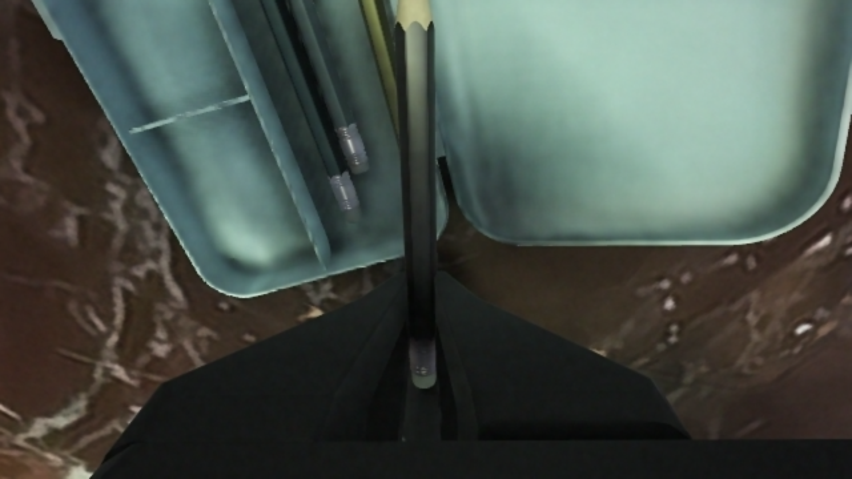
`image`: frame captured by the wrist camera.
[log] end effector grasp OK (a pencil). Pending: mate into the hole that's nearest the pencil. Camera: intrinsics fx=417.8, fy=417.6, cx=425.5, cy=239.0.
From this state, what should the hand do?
Tilt the pencil's tail end 11° left and 3° farther from the camera, pivoting on its leading end. Shift the pencil 2.2 mm right and 2.1 mm farther from the camera. Then slide it straight in.

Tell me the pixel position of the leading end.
(424, 381)

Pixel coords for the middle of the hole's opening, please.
(432, 381)

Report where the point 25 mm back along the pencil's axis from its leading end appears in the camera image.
(422, 311)

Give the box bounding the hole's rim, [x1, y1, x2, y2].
[415, 368, 449, 395]

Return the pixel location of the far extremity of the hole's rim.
(428, 369)

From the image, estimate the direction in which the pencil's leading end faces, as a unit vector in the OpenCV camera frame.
[0.02, 0.89, 0.45]

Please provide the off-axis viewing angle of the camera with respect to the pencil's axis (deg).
45

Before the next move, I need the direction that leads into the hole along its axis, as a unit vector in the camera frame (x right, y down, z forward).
[0.22, 0.88, 0.43]

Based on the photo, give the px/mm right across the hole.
3.3

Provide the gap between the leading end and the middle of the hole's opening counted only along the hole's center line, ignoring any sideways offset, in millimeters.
3.1

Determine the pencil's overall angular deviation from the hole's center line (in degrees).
12
